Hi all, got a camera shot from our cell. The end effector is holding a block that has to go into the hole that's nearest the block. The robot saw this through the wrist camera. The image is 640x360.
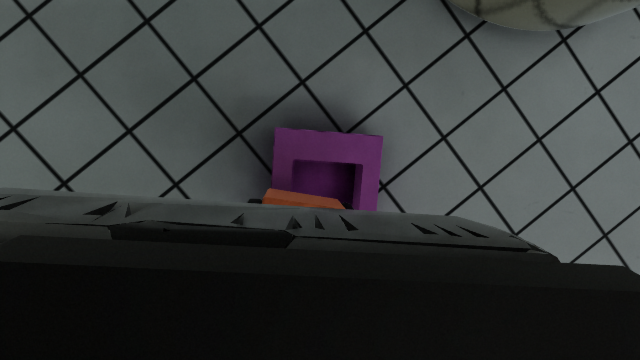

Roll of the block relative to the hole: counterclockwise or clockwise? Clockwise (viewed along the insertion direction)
clockwise
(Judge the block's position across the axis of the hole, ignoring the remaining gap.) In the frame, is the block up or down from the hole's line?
It's down from the line in the frame.
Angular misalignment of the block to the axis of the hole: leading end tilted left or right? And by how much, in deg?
1 deg right
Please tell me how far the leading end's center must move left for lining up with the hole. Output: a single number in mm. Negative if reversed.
-14.7
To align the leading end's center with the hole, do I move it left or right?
right
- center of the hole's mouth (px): (325, 195)
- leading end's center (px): (297, 227)
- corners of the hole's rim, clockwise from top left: (292, 159), (363, 164), (357, 231), (288, 227)
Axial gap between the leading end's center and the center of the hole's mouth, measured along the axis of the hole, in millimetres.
Can't tell exactly from nearly end-on: about 5 to 26 mm. A side view would settle it.
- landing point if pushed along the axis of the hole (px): (297, 222)
